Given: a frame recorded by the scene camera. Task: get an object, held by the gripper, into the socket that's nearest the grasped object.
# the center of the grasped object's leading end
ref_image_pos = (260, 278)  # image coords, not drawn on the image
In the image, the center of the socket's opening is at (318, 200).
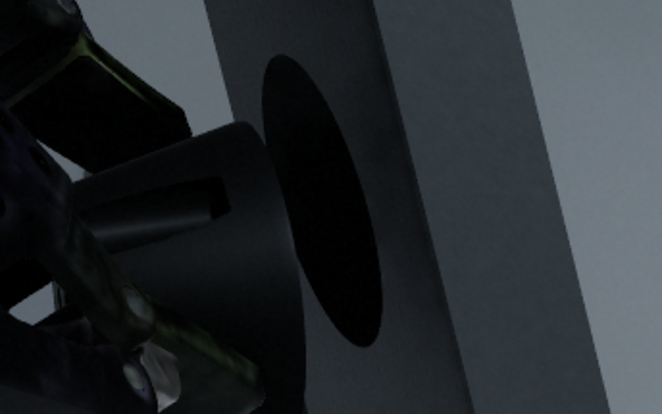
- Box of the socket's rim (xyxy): [261, 54, 381, 346]
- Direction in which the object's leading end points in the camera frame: [0.95, -0.10, 0.31]
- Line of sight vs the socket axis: 74 deg
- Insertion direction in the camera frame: [0.91, -0.25, 0.34]
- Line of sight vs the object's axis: 77 deg
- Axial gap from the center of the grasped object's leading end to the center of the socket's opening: 22.5 mm
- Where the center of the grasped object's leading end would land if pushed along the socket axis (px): (364, 244)
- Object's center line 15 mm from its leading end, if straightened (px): (188, 302)
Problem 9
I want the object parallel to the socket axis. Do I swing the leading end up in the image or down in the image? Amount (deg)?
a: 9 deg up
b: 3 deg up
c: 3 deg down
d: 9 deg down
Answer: a
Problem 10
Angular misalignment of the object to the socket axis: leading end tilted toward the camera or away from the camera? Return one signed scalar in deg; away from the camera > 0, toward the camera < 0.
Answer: -1
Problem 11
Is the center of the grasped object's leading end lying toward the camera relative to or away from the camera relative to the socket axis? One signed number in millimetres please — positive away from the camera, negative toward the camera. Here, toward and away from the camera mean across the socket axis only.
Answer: -22.3
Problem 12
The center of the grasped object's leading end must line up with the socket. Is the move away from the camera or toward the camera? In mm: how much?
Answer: 22.3 mm away
